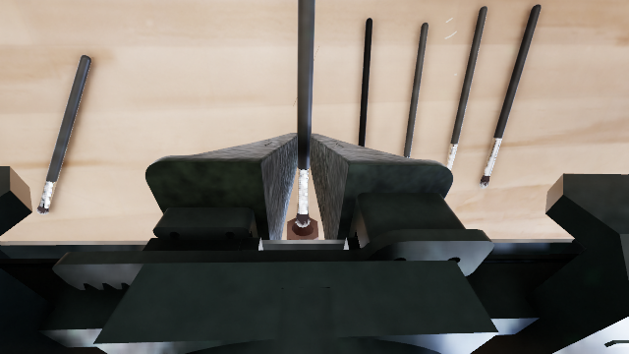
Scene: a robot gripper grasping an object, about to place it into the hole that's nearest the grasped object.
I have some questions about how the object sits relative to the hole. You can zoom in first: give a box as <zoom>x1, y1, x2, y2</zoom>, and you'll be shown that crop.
<zoom>250, 160, 350, 260</zoom>
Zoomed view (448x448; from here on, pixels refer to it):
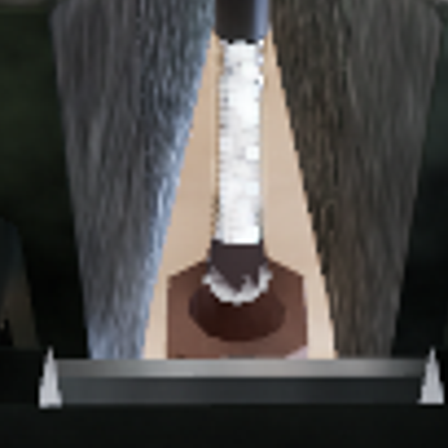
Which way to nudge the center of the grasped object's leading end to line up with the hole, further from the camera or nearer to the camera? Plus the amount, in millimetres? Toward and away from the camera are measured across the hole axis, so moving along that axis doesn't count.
nearer, 0.6 mm
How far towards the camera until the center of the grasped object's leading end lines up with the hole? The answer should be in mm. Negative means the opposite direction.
0.6
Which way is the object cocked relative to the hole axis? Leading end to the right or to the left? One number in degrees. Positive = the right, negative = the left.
-0.3
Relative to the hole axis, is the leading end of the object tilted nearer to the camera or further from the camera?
nearer
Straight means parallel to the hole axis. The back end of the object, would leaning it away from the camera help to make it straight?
No
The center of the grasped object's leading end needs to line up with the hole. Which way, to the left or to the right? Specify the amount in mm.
left, 0.1 mm
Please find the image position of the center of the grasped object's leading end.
[237, 300]
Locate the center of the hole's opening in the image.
[237, 310]
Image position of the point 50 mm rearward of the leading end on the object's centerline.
[241, 48]
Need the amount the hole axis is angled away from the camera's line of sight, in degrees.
31.2°
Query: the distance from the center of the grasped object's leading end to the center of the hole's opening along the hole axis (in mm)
2.0 mm
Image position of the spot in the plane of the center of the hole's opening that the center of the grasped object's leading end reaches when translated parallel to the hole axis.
[237, 307]
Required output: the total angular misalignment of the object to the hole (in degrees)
9.6°
